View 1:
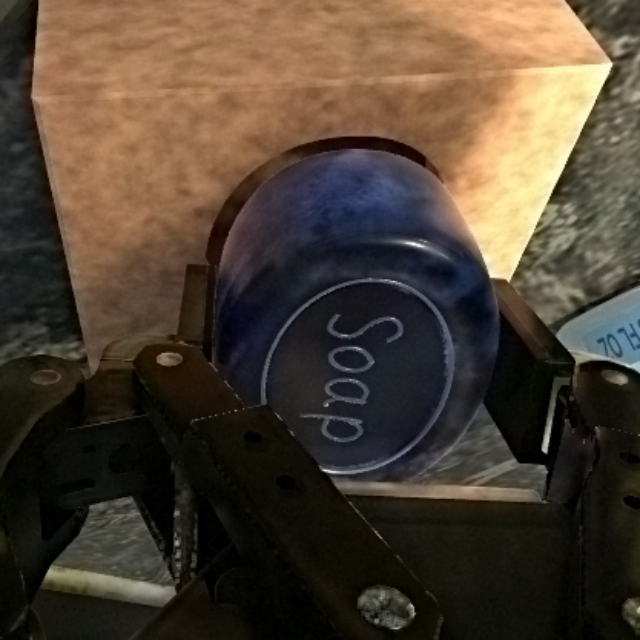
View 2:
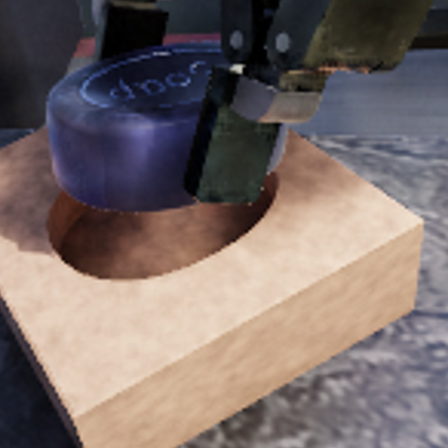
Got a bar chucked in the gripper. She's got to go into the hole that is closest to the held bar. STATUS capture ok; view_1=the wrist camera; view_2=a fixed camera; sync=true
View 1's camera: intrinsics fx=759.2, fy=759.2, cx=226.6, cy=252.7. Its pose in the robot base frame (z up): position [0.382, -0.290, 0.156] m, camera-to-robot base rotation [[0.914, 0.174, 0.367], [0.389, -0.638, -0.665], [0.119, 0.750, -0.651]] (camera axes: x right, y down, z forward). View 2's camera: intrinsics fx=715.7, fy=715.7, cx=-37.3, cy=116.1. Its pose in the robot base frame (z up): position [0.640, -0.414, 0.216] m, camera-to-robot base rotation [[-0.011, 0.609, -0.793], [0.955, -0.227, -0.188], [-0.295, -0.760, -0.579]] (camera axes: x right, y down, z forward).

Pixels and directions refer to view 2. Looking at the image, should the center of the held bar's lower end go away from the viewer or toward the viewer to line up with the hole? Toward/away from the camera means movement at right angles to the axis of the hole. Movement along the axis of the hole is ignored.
Toward
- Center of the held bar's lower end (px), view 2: [167, 161]
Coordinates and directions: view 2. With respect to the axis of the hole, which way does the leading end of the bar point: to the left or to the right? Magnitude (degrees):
Left, 8°
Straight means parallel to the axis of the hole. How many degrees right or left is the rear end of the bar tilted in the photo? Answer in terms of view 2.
8° right.
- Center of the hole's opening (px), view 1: [324, 260]
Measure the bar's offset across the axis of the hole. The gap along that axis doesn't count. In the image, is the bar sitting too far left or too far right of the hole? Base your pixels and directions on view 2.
Right
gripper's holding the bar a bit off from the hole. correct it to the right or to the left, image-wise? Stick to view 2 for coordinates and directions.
to the left
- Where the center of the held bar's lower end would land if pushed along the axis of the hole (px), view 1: [325, 245]
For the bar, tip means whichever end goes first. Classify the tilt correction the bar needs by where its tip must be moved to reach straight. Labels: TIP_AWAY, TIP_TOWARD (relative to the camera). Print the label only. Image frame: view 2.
TIP_AWAY
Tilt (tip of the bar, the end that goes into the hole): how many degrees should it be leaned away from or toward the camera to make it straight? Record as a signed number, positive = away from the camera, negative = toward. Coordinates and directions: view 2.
12°
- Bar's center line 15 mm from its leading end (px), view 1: [346, 336]
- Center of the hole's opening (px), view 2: [158, 198]
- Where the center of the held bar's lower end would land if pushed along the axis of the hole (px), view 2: [172, 190]
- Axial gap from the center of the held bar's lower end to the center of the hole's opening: 14 mm
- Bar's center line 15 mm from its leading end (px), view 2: [166, 119]
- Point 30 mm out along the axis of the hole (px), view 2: [145, 129]
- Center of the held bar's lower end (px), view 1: [338, 290]
